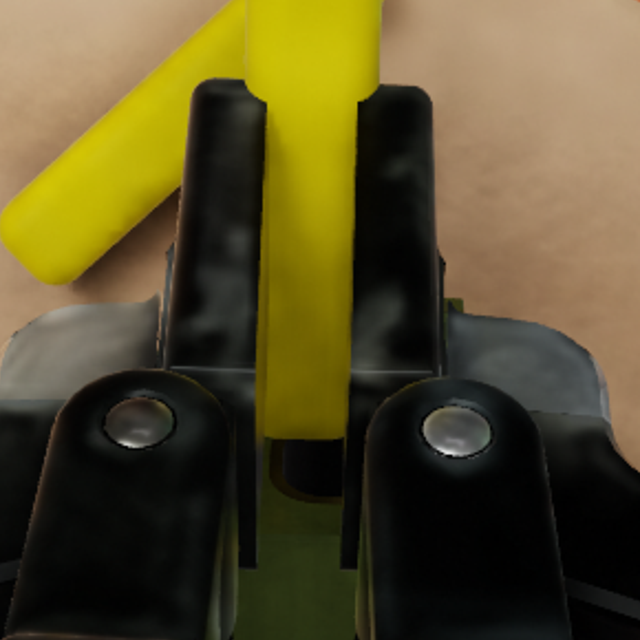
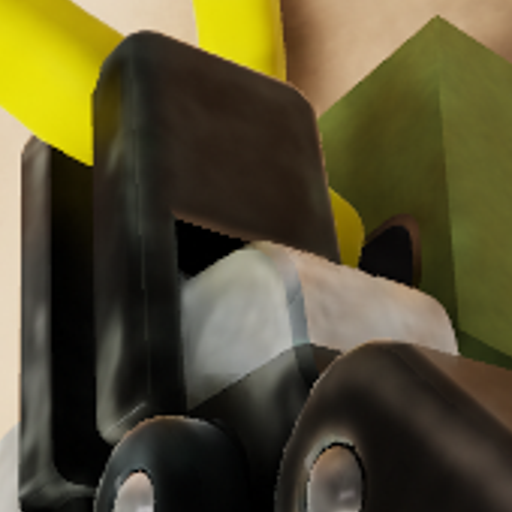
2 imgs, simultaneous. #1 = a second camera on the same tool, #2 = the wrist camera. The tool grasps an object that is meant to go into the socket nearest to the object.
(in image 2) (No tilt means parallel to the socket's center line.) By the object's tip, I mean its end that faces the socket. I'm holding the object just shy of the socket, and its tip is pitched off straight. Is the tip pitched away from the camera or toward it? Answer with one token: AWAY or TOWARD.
TOWARD
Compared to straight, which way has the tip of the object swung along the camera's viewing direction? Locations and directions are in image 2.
Toward the camera
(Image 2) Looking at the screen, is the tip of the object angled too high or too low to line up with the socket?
Too low
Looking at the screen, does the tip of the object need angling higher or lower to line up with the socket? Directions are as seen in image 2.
Higher
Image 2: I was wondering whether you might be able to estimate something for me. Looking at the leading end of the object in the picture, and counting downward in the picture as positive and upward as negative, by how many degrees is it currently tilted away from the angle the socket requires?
+7°
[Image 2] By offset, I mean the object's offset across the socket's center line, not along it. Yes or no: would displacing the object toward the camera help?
Yes
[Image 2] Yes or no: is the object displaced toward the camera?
No
